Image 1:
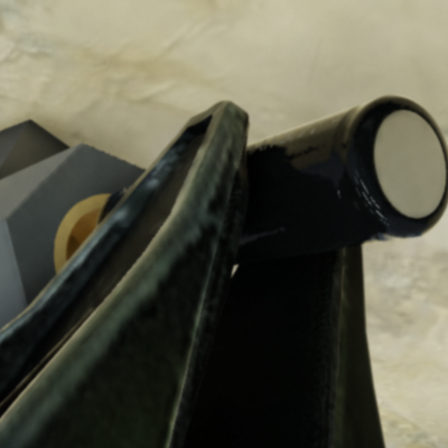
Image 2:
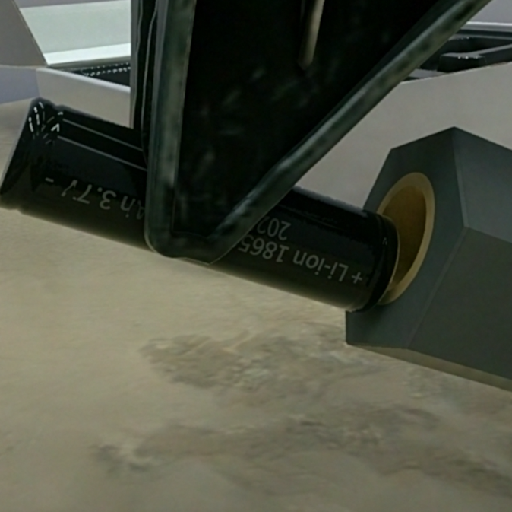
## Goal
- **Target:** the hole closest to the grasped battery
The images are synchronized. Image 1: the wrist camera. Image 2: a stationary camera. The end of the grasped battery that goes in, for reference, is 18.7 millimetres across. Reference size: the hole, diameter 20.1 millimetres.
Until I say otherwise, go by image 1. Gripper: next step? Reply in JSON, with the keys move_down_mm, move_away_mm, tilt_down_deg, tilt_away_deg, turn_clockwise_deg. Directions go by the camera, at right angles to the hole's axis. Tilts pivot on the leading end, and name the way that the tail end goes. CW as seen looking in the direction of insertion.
{"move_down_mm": 3.7, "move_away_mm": -5.1, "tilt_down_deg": 0, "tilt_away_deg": 1, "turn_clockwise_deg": 0}
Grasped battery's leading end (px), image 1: [133, 233]
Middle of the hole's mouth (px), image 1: [112, 257]
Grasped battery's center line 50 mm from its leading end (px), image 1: [315, 191]
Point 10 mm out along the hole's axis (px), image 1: [140, 252]
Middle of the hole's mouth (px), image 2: [396, 237]
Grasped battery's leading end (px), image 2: [377, 266]
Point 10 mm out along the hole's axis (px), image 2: [348, 221]
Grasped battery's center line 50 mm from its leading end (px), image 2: [116, 179]
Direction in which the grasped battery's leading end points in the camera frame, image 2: [0.87, 0.33, 0.35]
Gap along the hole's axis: 1 mm
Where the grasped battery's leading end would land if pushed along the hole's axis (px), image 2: [382, 268]
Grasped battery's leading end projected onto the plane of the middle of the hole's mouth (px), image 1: [130, 234]
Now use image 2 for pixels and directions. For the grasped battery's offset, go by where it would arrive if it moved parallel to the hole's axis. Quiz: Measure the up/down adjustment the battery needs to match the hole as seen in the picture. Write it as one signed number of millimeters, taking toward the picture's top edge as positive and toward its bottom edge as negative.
+6 mm
